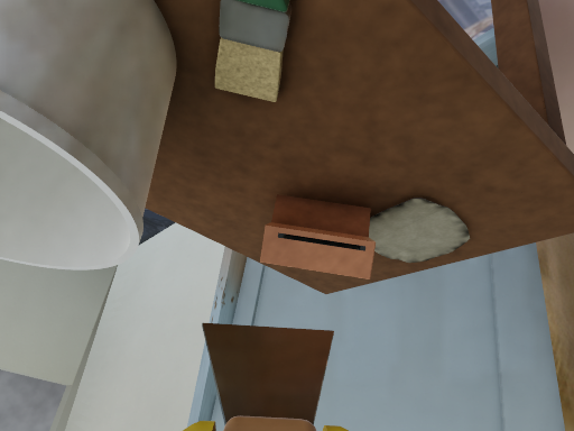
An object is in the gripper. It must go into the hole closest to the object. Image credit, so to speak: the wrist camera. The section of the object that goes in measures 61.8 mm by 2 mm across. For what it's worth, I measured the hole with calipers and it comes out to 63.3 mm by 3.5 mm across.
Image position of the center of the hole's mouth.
(321, 241)
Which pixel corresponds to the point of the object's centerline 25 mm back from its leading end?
(268, 345)
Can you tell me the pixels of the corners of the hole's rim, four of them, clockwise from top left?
(283, 233), (360, 245), (360, 250), (282, 238)
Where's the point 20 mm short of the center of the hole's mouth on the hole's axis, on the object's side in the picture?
(321, 244)
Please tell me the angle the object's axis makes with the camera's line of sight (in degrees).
16
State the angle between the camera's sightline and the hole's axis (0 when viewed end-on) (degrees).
5
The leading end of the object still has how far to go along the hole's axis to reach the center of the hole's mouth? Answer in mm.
Can't tell exactly from nearly end-on: probably 149 to 188 mm. A look from the side would settle it.
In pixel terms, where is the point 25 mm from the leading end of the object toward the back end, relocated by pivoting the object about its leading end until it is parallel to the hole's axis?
(262, 345)
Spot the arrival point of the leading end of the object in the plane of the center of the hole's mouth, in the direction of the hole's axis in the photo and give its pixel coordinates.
(288, 274)
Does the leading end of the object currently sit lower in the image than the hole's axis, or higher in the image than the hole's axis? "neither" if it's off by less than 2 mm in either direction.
lower
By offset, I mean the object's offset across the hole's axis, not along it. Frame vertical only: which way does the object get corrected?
Toward the top
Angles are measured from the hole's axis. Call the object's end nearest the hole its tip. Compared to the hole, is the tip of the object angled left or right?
Left.
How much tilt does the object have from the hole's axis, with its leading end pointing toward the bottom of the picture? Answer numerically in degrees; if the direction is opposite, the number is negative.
-1
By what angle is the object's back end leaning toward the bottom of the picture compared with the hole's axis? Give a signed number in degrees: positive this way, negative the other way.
1
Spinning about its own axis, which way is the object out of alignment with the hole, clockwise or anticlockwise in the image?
It's out anticlockwise.
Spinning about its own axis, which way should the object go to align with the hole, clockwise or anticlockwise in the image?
It should go clockwise.
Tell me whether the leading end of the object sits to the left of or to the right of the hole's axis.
left
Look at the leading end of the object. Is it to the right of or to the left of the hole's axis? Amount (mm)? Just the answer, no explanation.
27.0 mm left
